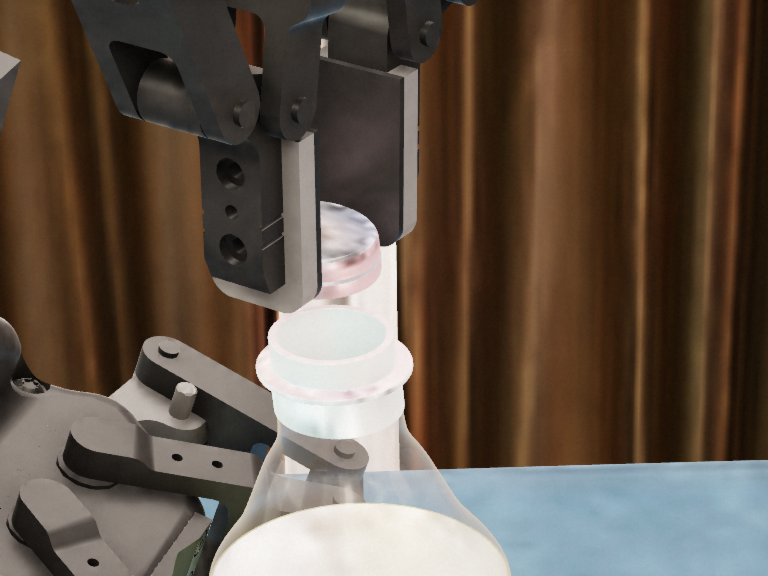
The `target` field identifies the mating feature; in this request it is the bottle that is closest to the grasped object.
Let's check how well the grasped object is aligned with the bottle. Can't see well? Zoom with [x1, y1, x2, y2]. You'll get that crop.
[130, 120, 460, 450]
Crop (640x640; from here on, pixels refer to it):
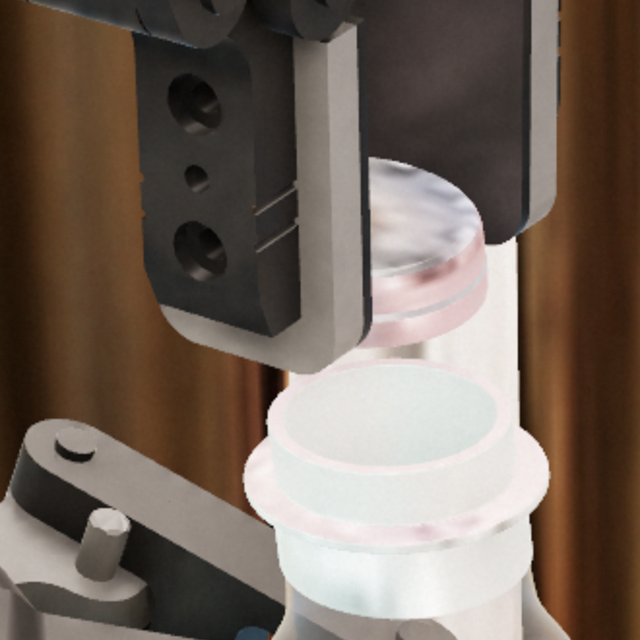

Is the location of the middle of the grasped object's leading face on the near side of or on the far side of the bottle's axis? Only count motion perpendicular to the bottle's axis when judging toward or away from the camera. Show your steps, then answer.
Lower end at [350, 282], bottle at [389, 413]
Gap along the axis ≈ 6.4 mm
Pushed straight on, it lands at [352, 336]
Its miss has a component of 77.4 px to the far side
Scale that way ≈ 4.61 px/mm
Offset = 77.4 / 4.61 = 16.8 mm
Answer: Far side

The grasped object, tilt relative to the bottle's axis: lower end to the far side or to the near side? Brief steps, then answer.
If it were straight, the grasped object would be seen about 63° from end-on
It's seen about 61° from end-on
Its top leans 63 - 61 = 2° to the near side, so its lower end points to the far side
Answer: Far side

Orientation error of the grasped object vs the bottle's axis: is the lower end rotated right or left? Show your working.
Lower end at [350, 282]
10 mm back along its center line: [354, 196]
If it were straight, that would be at [347, 195]
The difference has a component of 7.2 px right
At about 9.77 px/mm, that's 7.2 / 9.77 = 0.7 mm
Its top leans asin(0.7 / 10) = 4° that way, so its lower end points left
Answer: Left
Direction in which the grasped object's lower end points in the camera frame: [-0.06, 0.87, 0.49]
